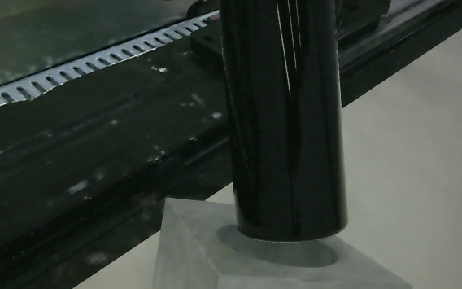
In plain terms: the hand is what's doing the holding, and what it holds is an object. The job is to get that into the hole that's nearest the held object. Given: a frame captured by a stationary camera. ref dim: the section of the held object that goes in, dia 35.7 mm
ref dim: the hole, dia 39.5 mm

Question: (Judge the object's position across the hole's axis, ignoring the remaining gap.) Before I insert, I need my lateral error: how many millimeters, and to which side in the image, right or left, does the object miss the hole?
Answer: 4 mm, right
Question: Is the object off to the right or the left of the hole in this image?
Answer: The right
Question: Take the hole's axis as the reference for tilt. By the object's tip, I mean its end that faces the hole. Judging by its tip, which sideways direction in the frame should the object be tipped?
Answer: Left
